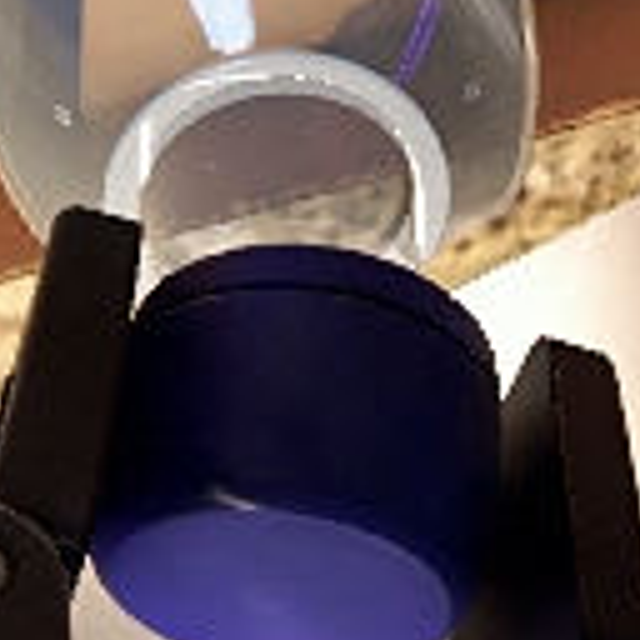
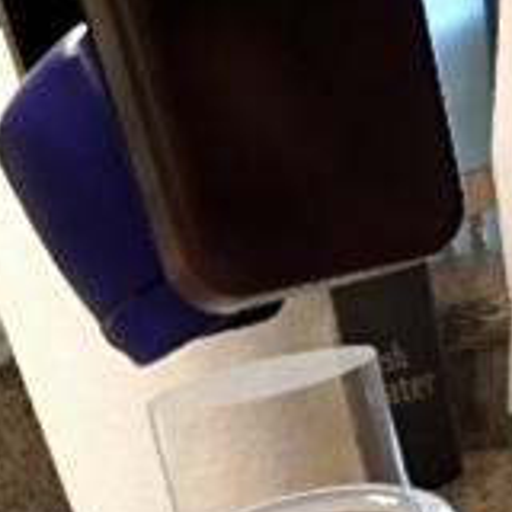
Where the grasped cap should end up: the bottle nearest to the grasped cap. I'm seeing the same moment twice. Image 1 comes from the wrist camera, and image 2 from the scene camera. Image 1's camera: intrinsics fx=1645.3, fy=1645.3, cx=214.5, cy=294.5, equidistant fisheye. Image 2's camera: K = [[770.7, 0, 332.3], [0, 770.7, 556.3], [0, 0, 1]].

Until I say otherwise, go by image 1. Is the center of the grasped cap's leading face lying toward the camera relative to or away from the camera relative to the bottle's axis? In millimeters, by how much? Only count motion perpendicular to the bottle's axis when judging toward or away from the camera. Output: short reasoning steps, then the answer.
Image 1: leading end at (313, 358), bottle at (297, 328)
Image 2: leading end at (267, 285), bottle at (260, 375)
Let g be the gap along the axis, d the offset away from image 1's camera, and s the offset to the right in image 1
s ≈ 0.9 mm
In image 1 it looks 2.6 mm out along the axis: 0.63 g + 0.78 d = 2.6
In image 2 it looks 8.0 mm out along the axis: 0.99 g - 0.11 d - 0.11 s = 8.0
Solving: g = 7.8 mm, d = -3.0 mm
Answer: Toward, 3.0 mm
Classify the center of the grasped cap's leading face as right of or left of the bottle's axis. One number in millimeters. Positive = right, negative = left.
0.9
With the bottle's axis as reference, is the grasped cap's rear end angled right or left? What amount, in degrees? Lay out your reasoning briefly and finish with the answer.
Leading end at (313, 358)
20 mm back along its center line: (282, 574)
If it were straight, that would be at (342, 534)
The difference has a component of 66.6 px left
At about 13.73 px/mm, that's 66.6 / 13.73 = 4.9 mm
Its rear end leans asin(4.9 / 20) = 14° that way, so its leading end points right
Answer: Left, 14°
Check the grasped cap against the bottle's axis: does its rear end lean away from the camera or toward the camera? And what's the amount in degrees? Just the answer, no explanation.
Away, 13°
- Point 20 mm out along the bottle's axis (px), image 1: (322, 489)
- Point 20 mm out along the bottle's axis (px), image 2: (204, 151)
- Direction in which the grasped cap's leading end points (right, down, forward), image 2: [0.52, 0.78, 0.36]
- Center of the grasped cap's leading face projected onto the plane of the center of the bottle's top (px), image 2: (287, 367)
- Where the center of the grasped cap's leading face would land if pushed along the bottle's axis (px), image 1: (303, 299)
